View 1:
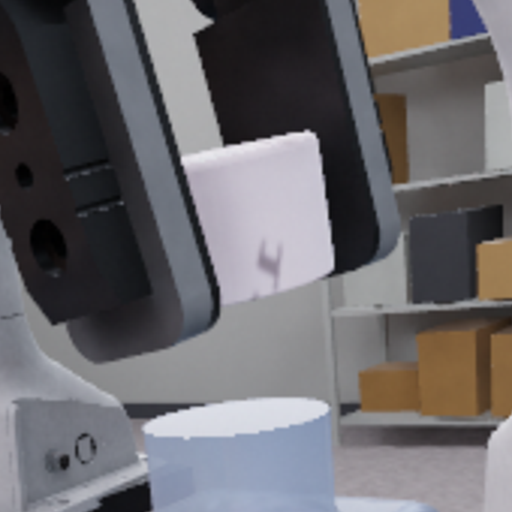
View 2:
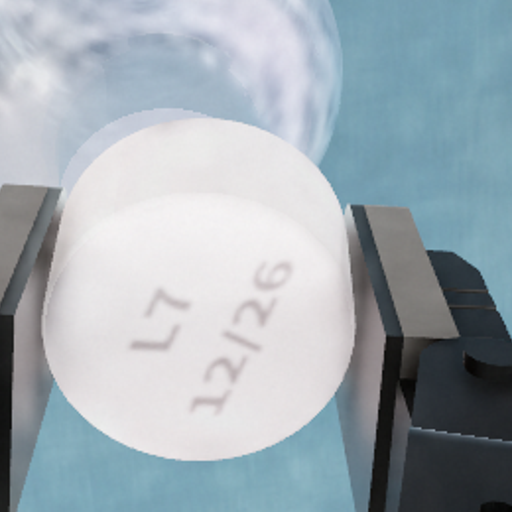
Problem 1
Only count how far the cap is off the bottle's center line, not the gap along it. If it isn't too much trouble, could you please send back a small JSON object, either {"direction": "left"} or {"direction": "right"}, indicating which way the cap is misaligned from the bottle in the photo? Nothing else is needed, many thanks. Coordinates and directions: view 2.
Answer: {"direction": "right"}
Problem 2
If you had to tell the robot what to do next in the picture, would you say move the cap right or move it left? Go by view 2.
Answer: I'd say move it left.
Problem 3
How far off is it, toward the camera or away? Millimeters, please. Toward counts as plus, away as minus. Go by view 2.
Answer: +3.1 mm
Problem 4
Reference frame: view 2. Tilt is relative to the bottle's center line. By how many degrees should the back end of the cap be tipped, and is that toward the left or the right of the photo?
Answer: 6°, toward the right.
